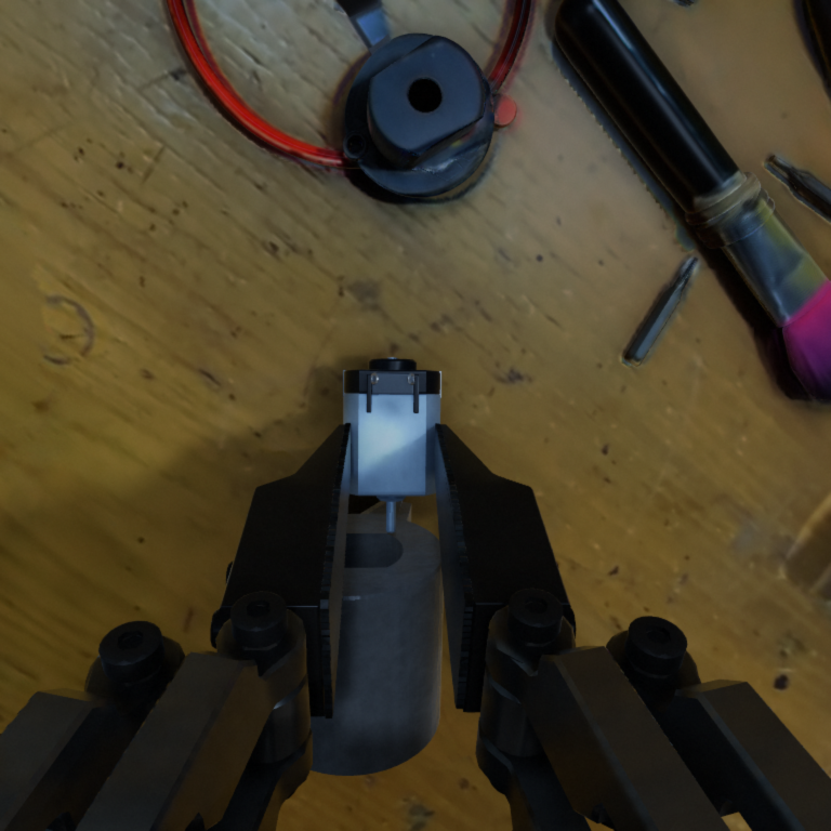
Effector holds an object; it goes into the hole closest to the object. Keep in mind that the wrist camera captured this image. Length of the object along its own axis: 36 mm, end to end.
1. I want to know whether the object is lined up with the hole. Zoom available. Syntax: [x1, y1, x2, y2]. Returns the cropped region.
[200, 250, 550, 600]
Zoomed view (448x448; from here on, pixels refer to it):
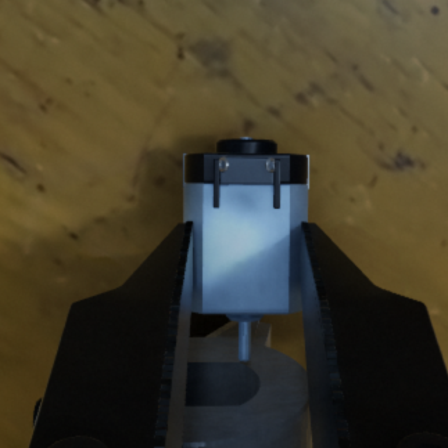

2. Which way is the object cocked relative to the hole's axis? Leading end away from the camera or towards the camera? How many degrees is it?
14° towards

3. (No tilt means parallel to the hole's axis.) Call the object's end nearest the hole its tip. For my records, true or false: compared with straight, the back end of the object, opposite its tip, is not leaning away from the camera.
False

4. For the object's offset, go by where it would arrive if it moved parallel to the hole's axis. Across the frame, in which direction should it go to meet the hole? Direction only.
left

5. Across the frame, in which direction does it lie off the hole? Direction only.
right

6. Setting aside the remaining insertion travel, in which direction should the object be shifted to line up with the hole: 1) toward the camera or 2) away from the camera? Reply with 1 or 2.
1

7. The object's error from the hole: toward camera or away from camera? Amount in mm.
Away from camera, 2.0 mm.

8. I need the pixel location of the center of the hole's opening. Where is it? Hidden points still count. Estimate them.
[195, 383]

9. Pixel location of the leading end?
[244, 360]

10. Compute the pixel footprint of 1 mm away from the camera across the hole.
2.8

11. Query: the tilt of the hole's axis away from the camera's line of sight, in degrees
64

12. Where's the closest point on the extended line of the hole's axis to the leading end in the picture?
[195, 366]

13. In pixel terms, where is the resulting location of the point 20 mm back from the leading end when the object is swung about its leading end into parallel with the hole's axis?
[245, 243]
